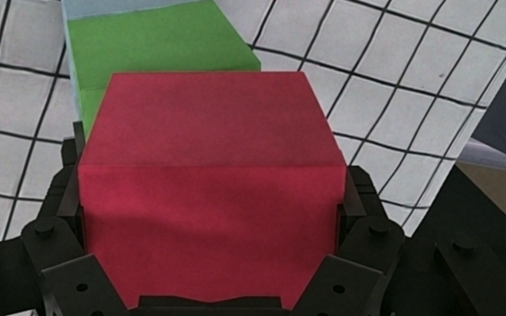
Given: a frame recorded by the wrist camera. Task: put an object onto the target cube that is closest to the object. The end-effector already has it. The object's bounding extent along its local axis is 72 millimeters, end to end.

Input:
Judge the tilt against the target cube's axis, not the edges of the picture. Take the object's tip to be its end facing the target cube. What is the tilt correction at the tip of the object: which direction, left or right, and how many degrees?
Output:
Left, 12°

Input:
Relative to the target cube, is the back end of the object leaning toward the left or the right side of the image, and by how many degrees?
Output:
Toward the left side, 12 degrees

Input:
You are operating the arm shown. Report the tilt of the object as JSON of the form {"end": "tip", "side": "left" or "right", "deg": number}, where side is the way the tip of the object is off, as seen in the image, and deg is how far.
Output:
{"end": "tip", "side": "right", "deg": 12}

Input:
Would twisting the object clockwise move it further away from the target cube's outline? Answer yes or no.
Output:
Yes

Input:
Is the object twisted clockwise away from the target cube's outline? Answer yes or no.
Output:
Yes

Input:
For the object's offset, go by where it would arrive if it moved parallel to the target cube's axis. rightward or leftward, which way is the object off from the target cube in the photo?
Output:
rightward

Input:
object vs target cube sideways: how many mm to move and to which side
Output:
10 mm, left

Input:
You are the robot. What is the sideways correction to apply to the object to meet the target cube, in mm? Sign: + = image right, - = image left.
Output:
-10 mm

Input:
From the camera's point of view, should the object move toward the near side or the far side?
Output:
Toward the far side.

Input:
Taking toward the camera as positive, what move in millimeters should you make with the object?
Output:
-3 mm

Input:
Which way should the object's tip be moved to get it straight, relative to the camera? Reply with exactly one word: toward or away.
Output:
toward

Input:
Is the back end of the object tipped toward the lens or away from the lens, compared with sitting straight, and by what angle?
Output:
Toward the lens, 14°

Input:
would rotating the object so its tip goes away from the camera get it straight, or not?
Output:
no
